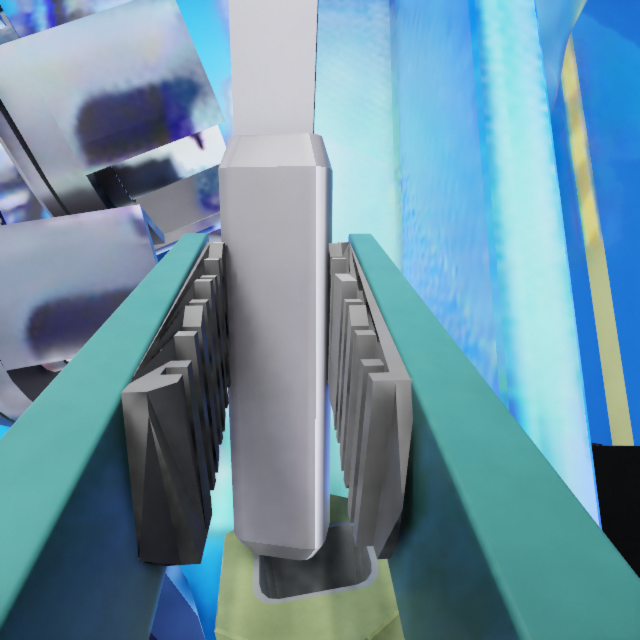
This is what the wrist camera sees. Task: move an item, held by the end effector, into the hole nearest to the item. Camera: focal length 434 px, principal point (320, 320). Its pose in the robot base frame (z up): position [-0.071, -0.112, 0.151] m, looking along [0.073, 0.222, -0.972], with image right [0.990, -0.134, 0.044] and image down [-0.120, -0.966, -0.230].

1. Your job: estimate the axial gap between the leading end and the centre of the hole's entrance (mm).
2.6
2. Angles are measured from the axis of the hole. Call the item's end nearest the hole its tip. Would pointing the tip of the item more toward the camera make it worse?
Yes
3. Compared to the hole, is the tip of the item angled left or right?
Left.
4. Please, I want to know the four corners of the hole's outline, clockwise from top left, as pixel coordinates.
(259, 539), (359, 522), (376, 580), (258, 602)
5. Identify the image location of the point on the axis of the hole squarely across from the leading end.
(312, 548)
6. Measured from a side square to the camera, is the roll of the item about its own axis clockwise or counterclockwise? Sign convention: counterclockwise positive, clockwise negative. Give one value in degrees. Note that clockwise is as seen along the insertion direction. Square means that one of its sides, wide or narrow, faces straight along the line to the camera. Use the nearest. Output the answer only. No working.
-16
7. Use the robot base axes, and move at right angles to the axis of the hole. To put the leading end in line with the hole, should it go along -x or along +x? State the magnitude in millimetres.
5.7 mm +x
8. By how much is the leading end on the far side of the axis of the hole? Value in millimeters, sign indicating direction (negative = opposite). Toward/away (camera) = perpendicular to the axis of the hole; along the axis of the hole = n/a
2.9
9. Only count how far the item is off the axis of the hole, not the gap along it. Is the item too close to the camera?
No.
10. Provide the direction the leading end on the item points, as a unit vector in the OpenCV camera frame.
[0.00, 0.97, 0.23]
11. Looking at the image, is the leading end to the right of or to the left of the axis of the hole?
left
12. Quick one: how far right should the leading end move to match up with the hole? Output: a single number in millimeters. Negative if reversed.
5.6
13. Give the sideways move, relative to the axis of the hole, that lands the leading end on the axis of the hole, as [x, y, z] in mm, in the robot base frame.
[5.7, -1.3, 2.2]
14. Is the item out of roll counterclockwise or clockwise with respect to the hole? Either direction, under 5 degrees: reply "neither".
clockwise
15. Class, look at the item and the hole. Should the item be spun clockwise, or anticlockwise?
anticlockwise
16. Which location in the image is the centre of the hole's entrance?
(313, 558)
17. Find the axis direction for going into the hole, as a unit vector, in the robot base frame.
[0.00, -0.86, -0.51]
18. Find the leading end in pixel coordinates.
(283, 542)
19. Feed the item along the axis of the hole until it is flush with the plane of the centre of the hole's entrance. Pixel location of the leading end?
(284, 552)
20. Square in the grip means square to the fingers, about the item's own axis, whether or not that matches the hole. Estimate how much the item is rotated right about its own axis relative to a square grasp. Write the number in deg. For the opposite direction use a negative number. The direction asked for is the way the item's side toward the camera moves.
-14
